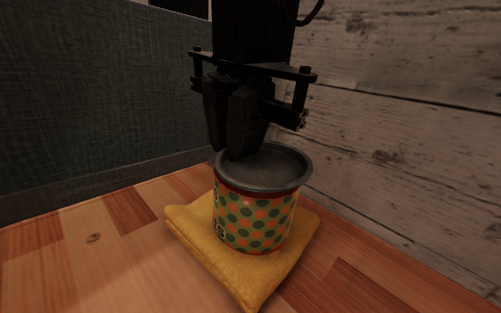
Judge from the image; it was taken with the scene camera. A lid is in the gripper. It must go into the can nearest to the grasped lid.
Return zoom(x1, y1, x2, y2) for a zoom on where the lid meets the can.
zoom(120, 90, 320, 290)
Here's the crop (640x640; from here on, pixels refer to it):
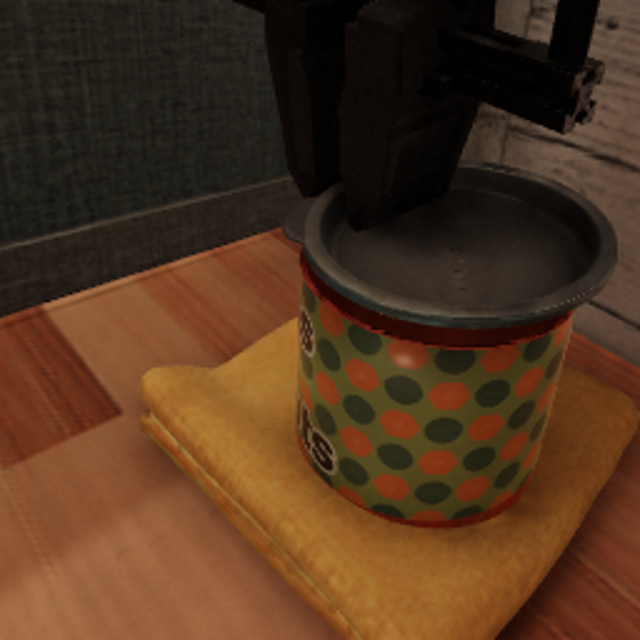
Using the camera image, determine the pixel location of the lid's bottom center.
(456,248)
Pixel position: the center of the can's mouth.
(441,258)
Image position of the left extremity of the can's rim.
(309,238)
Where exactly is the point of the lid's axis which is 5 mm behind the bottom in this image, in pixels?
(458,228)
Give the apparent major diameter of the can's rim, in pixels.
272 px
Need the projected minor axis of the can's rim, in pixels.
139 px
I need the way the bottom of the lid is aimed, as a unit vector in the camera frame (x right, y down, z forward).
[-0.03, 0.88, 0.48]
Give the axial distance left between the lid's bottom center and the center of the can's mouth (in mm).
6 mm
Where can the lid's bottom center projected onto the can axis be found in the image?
(444,237)
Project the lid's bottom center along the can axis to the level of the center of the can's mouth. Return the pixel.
(453,270)
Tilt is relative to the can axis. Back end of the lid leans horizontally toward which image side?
Left
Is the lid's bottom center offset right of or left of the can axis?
Right
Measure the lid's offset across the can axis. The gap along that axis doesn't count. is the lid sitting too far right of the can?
yes
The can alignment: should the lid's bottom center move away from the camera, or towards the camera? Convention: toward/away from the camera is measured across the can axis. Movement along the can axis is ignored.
Away
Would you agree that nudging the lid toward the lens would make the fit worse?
Yes
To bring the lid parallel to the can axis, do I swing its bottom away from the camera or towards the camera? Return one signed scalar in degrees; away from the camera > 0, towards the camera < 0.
-3
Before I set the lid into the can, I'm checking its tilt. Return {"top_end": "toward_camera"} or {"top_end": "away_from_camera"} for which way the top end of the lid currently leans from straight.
{"top_end": "toward_camera"}
